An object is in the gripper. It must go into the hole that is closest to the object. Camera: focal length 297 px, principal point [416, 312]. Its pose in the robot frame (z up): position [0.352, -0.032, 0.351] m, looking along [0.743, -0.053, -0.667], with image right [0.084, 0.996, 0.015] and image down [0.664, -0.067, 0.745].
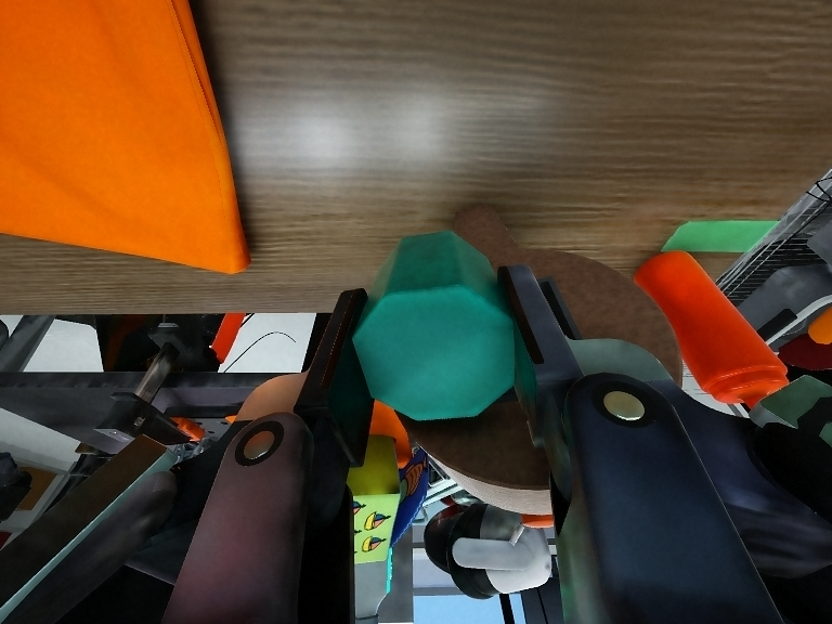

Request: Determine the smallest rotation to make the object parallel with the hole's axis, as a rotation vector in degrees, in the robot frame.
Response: [-4, 18, 8]
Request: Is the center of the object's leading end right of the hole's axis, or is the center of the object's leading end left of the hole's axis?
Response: left
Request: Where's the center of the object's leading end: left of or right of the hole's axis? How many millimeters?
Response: left, 24.0 mm
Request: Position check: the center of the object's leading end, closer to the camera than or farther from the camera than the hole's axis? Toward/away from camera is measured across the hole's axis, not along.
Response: closer
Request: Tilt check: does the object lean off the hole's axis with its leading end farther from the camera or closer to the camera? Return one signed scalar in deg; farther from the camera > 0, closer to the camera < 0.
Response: -18
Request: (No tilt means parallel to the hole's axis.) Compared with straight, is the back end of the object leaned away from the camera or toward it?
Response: Away from the camera
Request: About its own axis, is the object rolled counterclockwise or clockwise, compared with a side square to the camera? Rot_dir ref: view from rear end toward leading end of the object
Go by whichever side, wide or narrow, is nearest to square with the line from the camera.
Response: clockwise
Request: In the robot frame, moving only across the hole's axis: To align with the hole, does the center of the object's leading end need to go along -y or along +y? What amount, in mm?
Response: +y, 22.1 mm
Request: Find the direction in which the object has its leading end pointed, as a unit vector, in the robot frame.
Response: [0.94, 0.07, 0.32]
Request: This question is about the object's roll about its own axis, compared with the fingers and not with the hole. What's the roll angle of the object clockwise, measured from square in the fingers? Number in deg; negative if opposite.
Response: 0
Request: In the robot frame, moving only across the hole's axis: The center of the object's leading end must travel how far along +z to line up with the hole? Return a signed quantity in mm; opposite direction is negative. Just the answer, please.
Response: -15.9
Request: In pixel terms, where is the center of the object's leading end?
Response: [442, 366]
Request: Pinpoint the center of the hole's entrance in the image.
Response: [508, 335]
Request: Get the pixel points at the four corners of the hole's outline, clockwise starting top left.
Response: [448, 304], [548, 281], [595, 381], [460, 402]
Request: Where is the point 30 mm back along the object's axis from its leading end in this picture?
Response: [430, 280]
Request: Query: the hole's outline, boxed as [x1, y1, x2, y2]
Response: [448, 281, 595, 402]
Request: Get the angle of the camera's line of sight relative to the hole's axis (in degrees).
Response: 35°
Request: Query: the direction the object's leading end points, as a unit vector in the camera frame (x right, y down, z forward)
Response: [0.16, 0.86, 0.48]
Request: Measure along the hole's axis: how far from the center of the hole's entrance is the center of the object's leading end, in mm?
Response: 12.8 mm
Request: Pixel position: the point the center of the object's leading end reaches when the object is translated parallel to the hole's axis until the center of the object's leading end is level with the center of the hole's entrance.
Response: [451, 385]
